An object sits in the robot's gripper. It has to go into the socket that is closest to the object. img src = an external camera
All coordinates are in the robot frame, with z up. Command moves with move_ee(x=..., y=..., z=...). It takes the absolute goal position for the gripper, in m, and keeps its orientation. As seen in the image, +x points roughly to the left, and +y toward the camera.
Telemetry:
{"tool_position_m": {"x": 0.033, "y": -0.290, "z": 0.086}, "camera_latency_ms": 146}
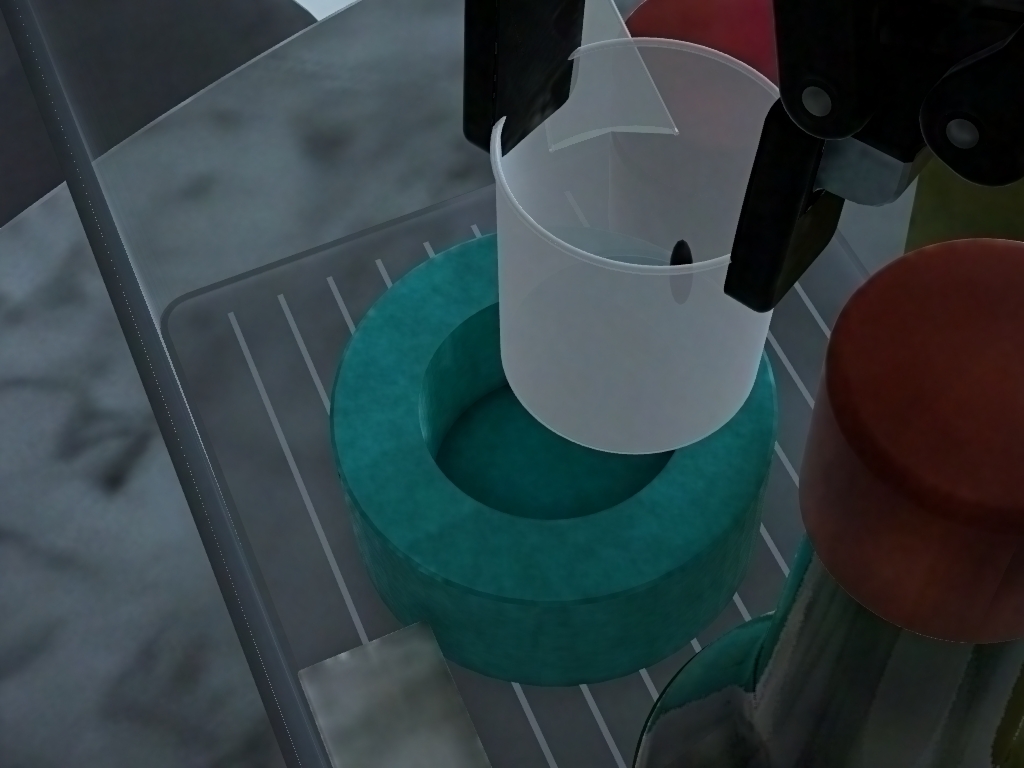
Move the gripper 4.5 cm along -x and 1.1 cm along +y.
move_ee(x=-0.012, y=-0.279, z=0.086)

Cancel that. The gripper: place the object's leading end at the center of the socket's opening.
move_ee(x=0.046, y=-0.288, z=0.074)
